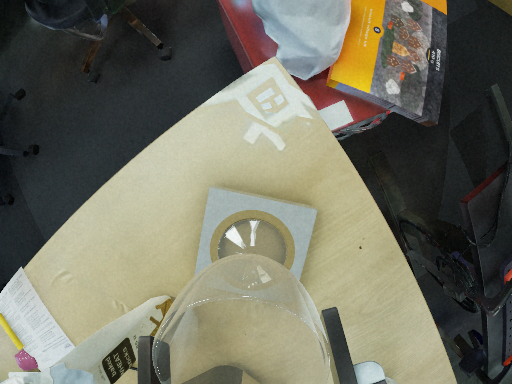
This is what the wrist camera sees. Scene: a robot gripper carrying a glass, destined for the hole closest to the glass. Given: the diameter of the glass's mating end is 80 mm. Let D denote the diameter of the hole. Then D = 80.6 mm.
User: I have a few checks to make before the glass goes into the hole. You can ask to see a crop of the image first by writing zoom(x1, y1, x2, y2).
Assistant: zoom(110, 104, 390, 384)
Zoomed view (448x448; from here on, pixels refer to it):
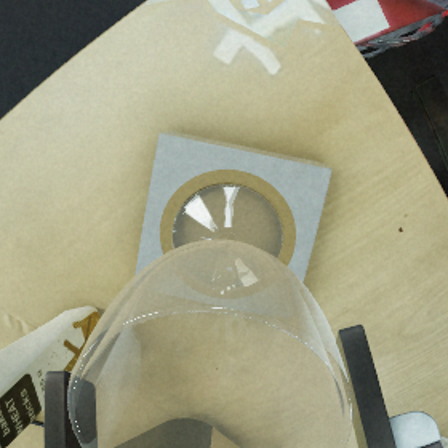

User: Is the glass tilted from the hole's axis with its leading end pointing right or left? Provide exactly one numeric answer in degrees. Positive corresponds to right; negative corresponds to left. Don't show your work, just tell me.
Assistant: -1
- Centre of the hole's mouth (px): [227, 237]
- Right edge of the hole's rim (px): [281, 245]
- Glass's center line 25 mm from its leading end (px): [226, 248]
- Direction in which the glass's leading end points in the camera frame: [0.01, -0.03, 1.00]
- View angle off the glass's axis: 15°
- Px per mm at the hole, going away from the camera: 1.3

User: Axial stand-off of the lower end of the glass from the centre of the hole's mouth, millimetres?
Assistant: Hard to tell at this size: about 0 to 31 mm. A closer look would settle it.
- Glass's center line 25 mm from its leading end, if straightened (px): [225, 250]
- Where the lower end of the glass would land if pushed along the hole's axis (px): [227, 236]
